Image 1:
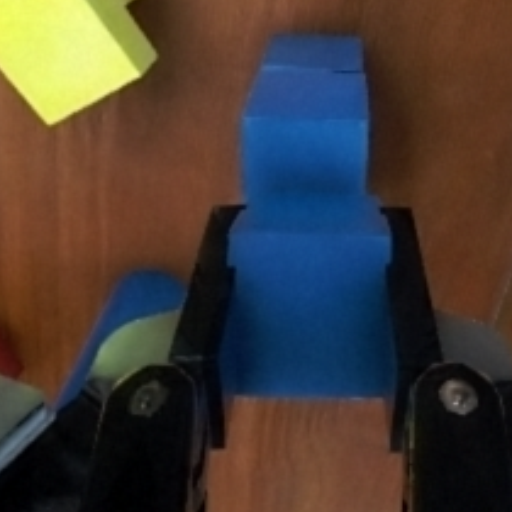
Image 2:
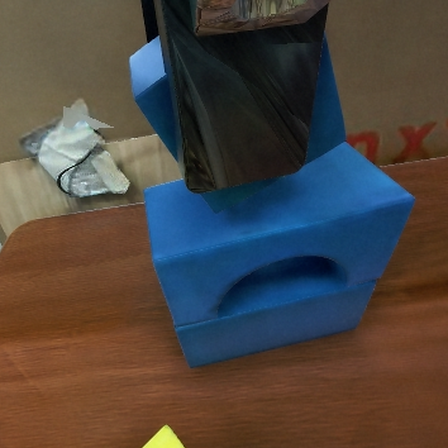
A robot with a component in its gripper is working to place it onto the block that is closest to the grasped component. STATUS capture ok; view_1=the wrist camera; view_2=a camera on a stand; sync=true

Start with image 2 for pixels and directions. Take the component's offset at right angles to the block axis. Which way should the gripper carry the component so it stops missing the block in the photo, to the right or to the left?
It should carry it to the right.
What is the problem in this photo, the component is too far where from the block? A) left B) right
A
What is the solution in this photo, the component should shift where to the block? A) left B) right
B
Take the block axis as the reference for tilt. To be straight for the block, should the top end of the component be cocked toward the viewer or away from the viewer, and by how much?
Away from the viewer, 6°
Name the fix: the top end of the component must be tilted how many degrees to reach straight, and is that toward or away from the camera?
6 degrees away from the camera
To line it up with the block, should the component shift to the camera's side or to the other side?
the camera's side
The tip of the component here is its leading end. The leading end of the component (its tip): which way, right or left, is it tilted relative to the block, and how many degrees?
Right, 20°
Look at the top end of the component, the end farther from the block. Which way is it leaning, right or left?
Left
